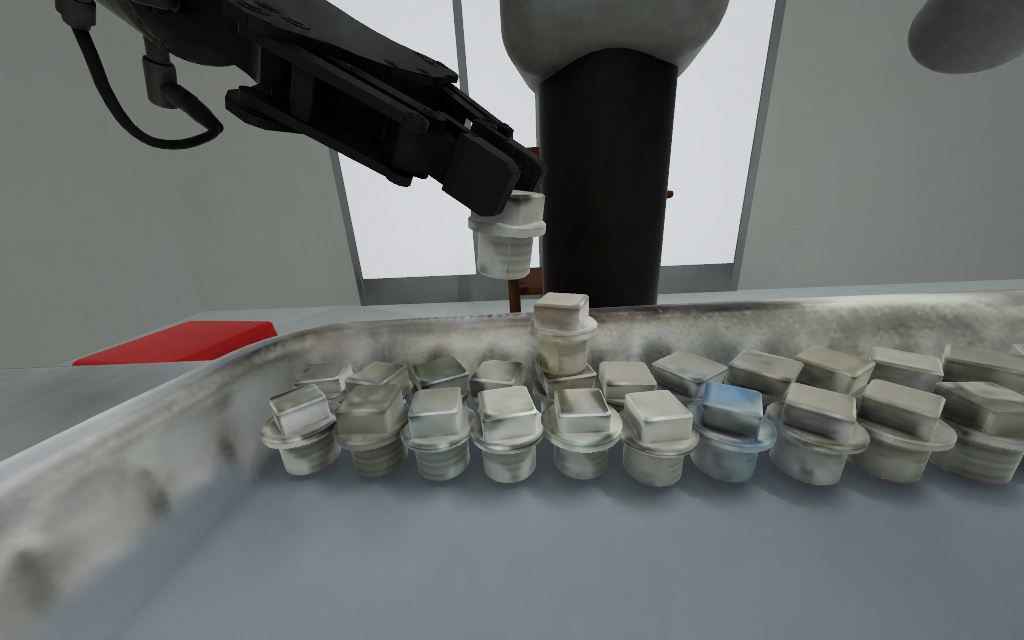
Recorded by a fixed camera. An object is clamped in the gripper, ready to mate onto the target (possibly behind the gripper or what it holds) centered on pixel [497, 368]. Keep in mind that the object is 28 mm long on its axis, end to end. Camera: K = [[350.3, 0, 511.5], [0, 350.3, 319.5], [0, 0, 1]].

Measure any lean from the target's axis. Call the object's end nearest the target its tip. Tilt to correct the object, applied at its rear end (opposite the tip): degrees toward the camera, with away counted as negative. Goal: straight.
-6°
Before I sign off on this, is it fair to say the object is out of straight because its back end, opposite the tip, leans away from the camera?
No
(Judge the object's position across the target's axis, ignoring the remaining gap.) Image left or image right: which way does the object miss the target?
Image right
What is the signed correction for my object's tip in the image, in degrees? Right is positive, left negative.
8°
